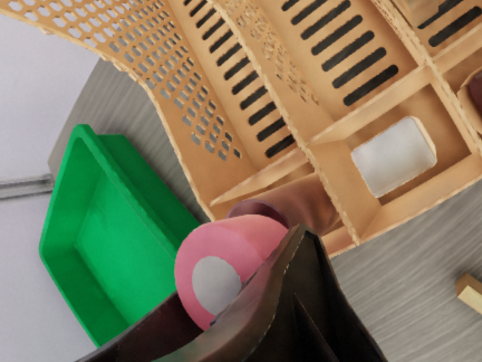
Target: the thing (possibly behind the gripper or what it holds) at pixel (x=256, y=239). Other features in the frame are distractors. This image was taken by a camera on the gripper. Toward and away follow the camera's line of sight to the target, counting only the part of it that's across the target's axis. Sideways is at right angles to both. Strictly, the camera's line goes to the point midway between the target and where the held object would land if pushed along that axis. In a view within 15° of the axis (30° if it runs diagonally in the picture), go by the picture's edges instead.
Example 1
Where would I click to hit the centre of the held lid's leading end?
(256, 269)
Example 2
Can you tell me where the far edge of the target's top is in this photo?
(230, 257)
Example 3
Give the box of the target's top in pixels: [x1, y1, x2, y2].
[222, 198, 295, 277]
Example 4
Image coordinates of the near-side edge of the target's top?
(287, 218)
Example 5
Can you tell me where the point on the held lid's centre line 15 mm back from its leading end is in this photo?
(233, 279)
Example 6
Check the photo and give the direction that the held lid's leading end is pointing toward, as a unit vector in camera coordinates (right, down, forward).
[0.55, 0.08, 0.83]
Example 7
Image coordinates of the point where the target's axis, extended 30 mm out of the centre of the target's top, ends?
(222, 259)
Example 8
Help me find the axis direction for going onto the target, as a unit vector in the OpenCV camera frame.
[0.50, -0.03, 0.86]
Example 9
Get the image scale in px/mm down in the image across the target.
2.0
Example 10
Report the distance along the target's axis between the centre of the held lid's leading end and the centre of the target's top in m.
0.0328 m
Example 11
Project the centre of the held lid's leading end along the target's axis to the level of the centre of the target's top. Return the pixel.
(290, 244)
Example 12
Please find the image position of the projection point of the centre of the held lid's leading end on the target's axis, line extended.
(218, 261)
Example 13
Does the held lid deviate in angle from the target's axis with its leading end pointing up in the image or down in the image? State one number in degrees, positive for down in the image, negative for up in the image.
7
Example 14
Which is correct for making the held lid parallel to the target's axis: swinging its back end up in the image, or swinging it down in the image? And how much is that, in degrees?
7° down
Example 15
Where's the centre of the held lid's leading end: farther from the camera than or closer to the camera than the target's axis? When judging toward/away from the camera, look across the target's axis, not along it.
closer
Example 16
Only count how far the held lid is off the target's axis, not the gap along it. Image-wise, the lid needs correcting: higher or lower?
Higher
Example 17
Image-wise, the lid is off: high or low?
Low
